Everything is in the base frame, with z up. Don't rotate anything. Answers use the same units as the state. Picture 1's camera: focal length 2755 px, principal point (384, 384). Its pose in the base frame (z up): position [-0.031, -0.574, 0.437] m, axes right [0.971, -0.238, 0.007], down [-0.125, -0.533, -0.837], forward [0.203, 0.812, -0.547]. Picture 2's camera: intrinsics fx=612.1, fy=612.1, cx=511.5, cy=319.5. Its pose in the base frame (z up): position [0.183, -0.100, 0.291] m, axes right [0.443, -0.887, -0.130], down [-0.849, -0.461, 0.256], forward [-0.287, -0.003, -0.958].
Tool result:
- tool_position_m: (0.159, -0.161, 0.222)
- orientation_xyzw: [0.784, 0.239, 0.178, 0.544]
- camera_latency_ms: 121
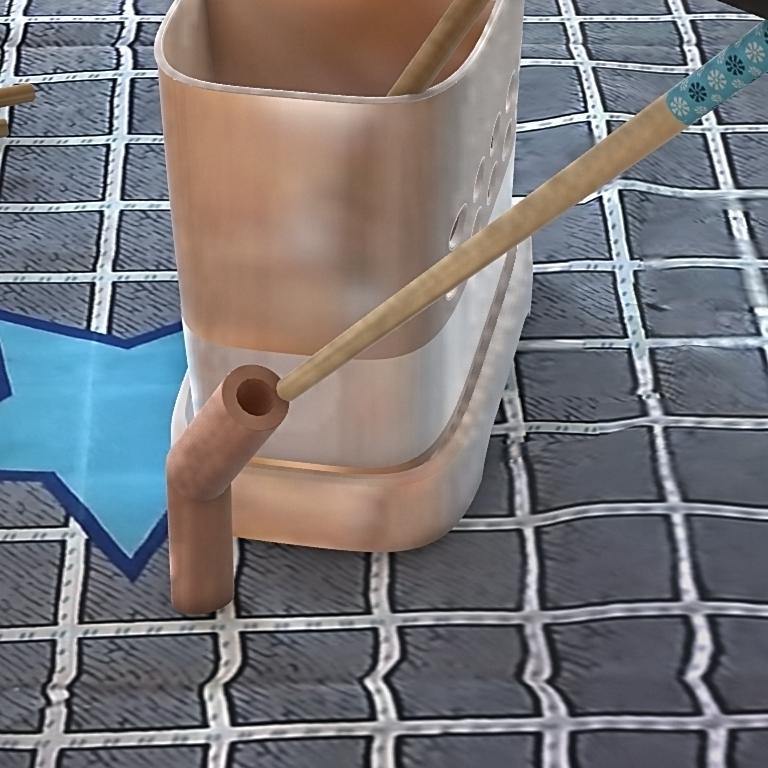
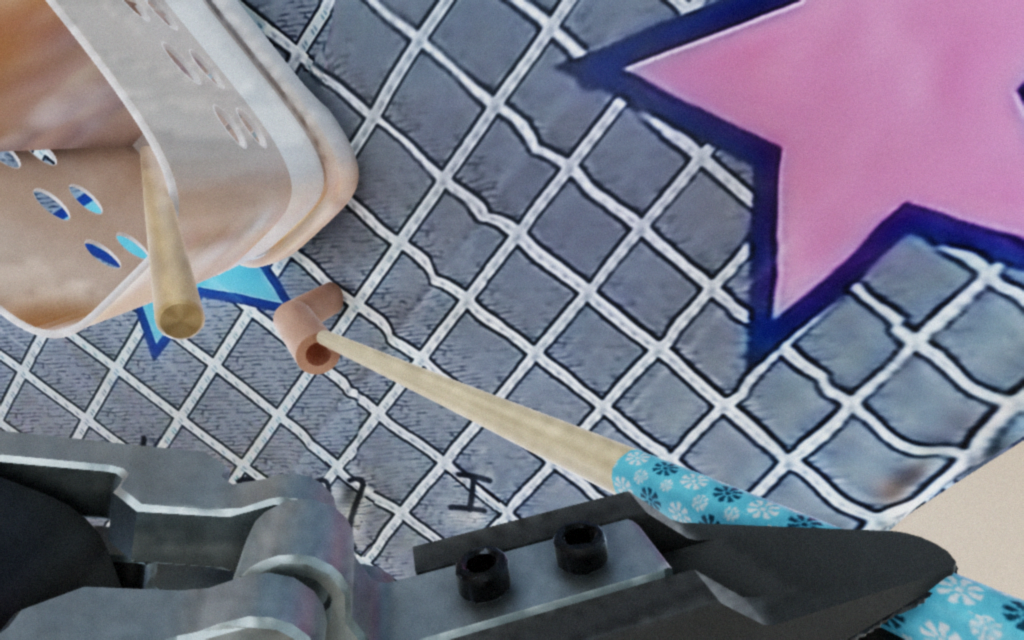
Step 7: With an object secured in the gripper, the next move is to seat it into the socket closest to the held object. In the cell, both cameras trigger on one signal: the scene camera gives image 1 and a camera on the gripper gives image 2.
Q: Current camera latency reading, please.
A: 121 ms
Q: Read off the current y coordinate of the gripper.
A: -0.161 m
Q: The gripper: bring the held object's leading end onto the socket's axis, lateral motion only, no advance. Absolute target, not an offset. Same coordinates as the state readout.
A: (0.152, -0.163, 0.223)
